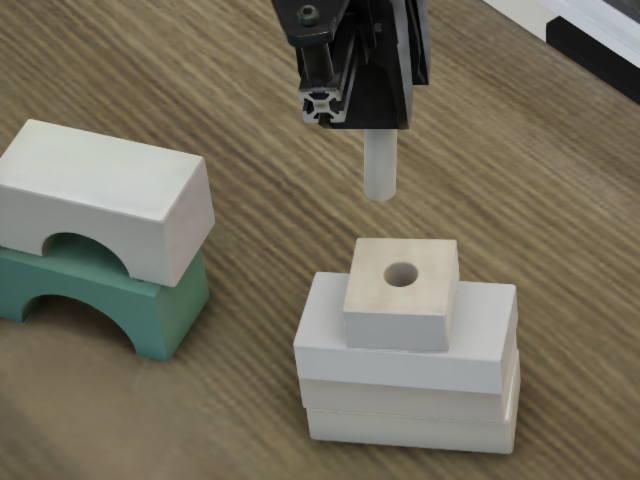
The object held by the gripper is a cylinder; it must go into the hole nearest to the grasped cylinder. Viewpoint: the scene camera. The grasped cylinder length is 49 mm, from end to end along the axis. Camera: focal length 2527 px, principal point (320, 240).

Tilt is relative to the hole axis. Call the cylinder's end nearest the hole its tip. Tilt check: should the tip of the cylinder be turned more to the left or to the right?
right
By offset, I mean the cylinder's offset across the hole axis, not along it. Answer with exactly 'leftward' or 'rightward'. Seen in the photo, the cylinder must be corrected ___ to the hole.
rightward
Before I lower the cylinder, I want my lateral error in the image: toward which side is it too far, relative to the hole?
The left.
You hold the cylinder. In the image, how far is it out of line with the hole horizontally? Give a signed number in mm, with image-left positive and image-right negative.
+3.4 mm
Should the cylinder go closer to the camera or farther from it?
Farther
